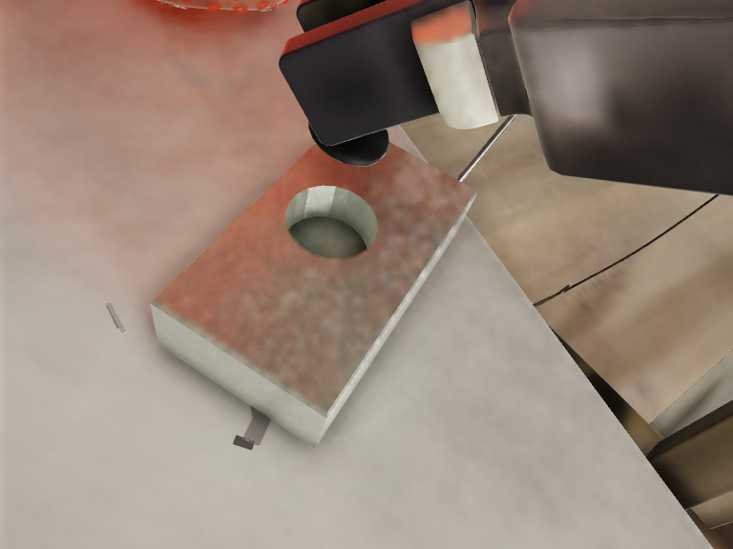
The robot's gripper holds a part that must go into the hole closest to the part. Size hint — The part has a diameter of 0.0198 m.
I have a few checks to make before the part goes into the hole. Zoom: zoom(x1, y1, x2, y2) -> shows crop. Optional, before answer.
zoom(200, 20, 450, 270)
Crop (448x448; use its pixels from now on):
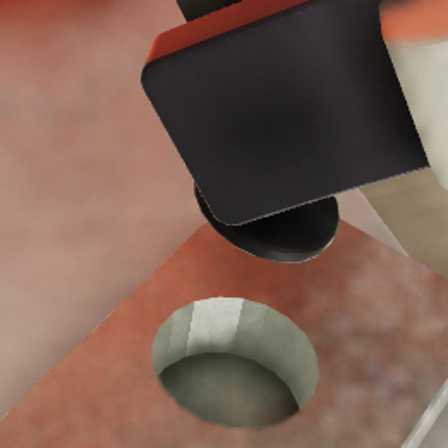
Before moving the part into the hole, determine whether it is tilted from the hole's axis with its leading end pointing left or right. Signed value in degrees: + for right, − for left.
-12
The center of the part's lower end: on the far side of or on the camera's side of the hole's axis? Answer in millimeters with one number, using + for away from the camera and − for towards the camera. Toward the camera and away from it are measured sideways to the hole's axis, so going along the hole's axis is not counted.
11.9
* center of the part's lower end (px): (263, 207)
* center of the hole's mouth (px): (236, 360)
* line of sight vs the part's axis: 50 degrees
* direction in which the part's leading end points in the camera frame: [-0.40, 0.51, 0.77]
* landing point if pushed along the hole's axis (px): (243, 297)
